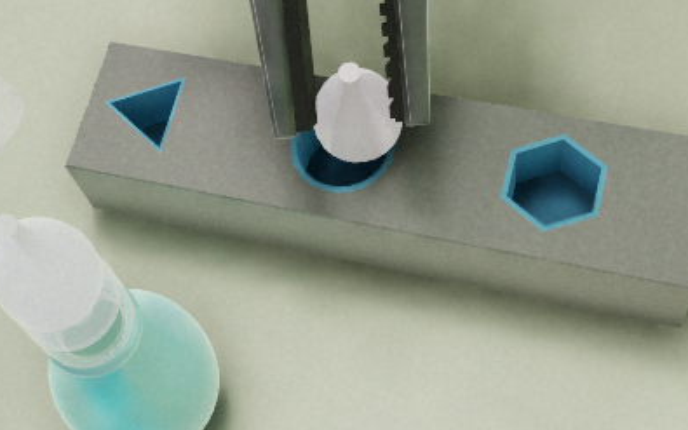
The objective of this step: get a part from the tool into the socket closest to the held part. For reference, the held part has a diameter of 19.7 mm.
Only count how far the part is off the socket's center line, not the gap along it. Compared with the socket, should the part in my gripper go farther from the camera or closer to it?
It should go closer to the camera.
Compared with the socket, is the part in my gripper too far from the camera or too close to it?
It's too far from the camera.
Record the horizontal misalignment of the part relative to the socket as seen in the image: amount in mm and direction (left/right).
5 mm right
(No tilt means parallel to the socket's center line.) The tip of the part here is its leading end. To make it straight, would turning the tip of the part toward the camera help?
Yes
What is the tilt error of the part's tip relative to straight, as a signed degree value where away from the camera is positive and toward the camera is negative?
+4.4°
